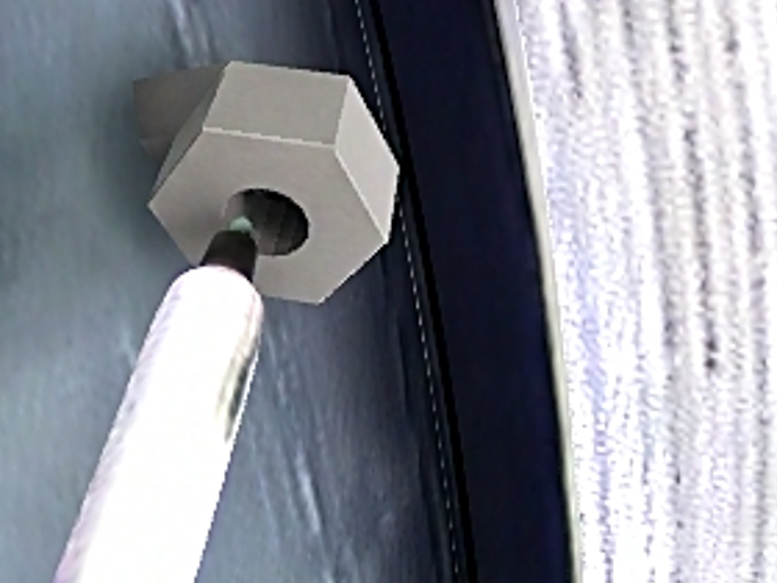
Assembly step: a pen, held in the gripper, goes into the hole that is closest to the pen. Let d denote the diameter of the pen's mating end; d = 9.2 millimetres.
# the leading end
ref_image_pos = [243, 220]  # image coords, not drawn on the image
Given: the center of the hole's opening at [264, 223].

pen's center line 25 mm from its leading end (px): [207, 332]
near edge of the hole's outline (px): [275, 190]
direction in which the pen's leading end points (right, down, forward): [0.27, -0.67, 0.70]

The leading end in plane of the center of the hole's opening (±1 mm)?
yes
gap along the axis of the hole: 0.1 mm
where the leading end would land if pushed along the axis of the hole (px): [243, 220]

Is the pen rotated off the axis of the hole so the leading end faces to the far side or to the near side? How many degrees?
0°

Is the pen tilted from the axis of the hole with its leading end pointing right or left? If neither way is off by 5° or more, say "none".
none
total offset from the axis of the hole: 3.7 mm
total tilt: 0°
